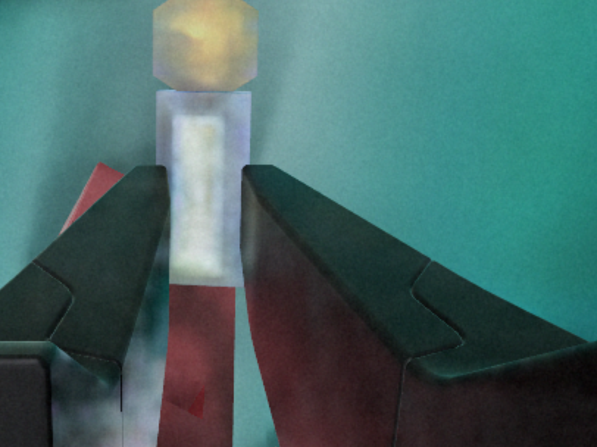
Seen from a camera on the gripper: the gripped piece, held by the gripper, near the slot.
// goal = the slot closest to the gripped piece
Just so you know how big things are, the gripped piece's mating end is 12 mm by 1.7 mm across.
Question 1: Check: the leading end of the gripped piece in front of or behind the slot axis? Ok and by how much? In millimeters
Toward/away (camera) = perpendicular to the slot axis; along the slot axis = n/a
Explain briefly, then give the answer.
Leading end at (201, 283), slot at (146, 372)
Gap along the axis ≈ 15.2 mm
Pushed straight in, it lands at (147, 372)
Its miss has a component of 0.6 px away from the viewer
Scale that way ≈ 4.15 px/mm
Offset = 0.6 / 4.15 = 0.1 mm
Answer: behind, 0.1 mm
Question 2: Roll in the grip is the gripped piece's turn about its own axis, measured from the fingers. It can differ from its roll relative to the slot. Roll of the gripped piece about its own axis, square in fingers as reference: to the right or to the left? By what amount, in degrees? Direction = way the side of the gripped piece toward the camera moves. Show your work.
Across its leading end, its midline runs from (155, 281) to (246, 285)
Square in the fingers, that would run from (155, 283) to (246, 283)
So it's rolled about 7° to the left
Answer: left, 7°
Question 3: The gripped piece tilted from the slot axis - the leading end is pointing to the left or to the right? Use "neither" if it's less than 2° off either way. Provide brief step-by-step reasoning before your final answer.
Leading end at (201, 283)
30 mm back along its center line: (203, 56)
If it were straight, that would be at (317, 90)
The difference has a component of 115.2 px to the left
At about 8.11 px/mm, that's 115.2 / 8.11 = 14.2 mm
Its back end leans asin(14.2 / 30) = 28° that way, so its leading end points to the right
Answer: right
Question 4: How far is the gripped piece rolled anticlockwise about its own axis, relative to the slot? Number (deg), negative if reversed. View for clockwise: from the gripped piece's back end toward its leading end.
-1
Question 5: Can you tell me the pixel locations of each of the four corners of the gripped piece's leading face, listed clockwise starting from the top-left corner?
(156, 279), (246, 283), (246, 287), (155, 283)
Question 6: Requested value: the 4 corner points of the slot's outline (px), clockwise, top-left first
(93, 326), (205, 385), (202, 419), (83, 356)
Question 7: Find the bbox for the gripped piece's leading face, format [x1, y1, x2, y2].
[155, 279, 246, 287]
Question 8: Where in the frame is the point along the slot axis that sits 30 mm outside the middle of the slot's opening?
(255, 191)
